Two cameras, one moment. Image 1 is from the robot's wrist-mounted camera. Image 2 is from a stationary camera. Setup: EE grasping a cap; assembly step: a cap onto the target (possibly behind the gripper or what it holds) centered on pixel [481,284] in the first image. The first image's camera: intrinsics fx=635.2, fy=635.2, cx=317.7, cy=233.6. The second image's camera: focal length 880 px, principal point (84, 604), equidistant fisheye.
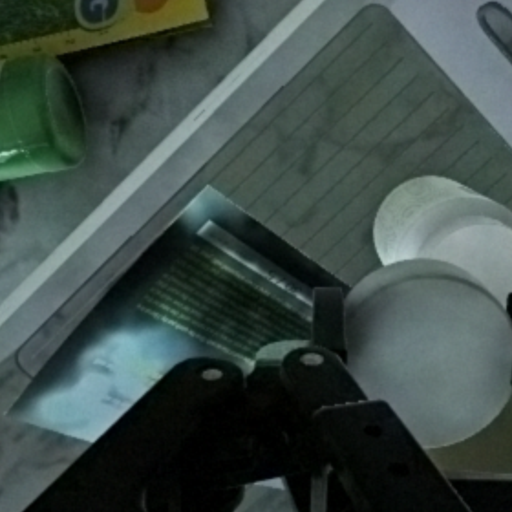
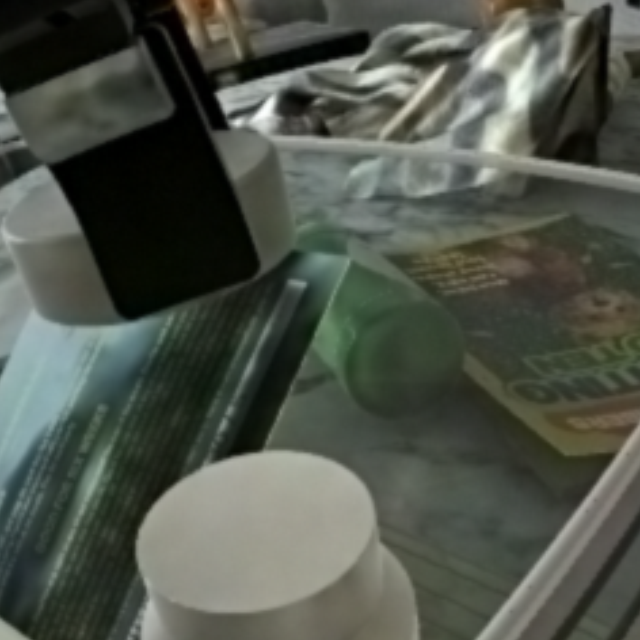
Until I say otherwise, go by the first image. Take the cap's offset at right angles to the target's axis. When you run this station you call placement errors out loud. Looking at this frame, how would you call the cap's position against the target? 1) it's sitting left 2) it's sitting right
1
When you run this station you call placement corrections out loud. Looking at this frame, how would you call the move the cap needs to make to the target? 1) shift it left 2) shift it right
2
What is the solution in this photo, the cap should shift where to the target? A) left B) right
B
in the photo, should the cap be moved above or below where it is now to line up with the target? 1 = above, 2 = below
1
